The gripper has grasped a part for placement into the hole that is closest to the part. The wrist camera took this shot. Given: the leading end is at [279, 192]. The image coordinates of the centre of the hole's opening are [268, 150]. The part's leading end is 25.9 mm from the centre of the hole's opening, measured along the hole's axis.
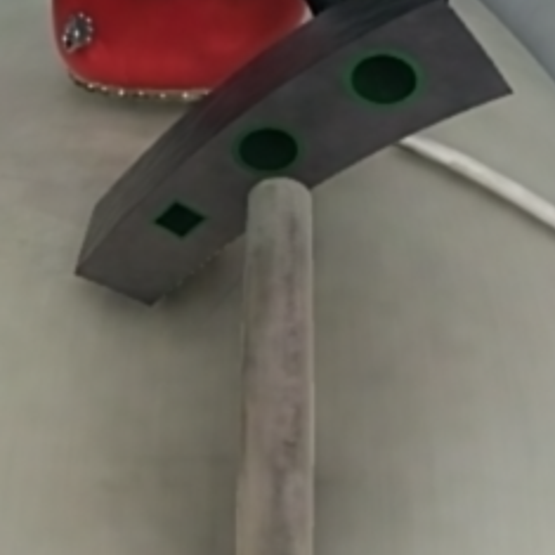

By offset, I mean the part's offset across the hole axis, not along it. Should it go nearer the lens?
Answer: No
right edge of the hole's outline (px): [297, 150]
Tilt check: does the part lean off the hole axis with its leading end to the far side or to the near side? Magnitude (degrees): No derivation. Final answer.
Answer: 10.0 deg to the near side
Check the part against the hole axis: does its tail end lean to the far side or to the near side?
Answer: far side
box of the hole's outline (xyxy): [238, 128, 297, 170]
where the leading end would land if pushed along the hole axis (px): [280, 143]
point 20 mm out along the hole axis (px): [267, 187]
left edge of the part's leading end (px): [250, 192]
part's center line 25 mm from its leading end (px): [278, 268]
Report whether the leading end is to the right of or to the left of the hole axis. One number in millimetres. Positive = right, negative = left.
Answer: 3.0
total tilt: 10.0 deg
